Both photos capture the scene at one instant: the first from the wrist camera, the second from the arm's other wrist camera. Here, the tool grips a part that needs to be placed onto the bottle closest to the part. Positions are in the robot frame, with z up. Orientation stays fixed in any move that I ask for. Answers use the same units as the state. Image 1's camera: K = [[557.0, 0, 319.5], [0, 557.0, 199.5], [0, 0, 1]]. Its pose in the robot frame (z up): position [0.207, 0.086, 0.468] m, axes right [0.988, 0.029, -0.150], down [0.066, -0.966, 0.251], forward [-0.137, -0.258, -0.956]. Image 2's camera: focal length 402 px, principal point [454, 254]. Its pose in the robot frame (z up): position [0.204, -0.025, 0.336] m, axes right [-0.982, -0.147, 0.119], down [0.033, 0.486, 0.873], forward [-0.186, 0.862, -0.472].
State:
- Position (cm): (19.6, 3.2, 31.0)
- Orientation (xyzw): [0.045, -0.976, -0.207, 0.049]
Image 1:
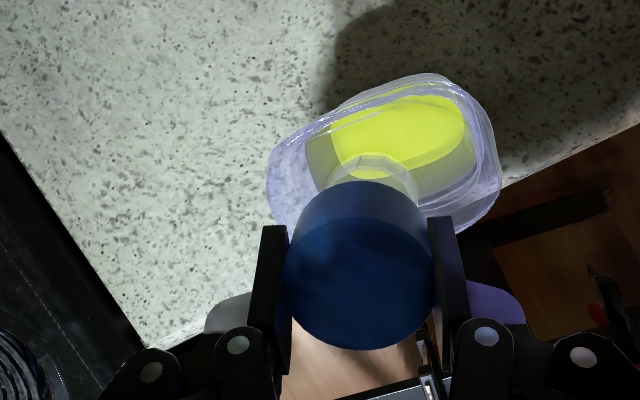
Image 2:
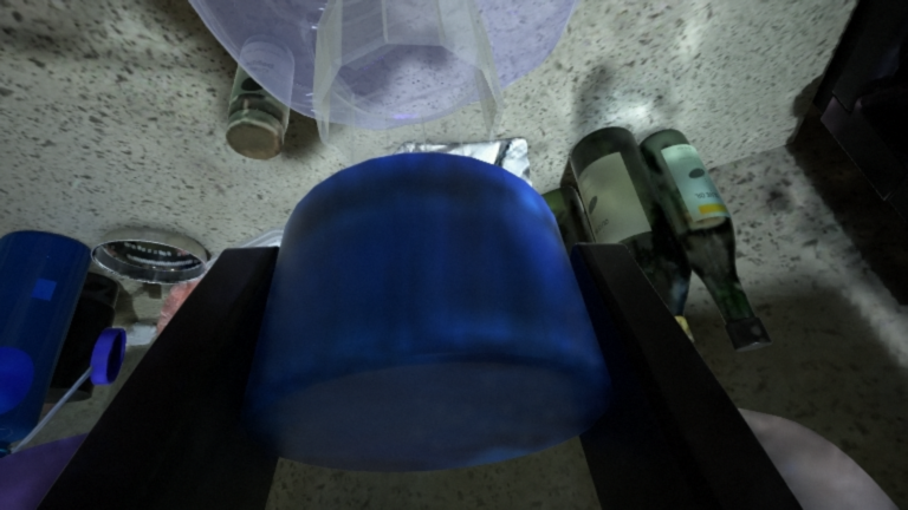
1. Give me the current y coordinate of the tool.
3.2
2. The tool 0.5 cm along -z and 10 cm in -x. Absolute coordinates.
(9.6, 3.2, 30.5)
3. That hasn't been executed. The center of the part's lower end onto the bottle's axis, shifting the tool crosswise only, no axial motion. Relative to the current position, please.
(0.0, 0.0, 0.0)
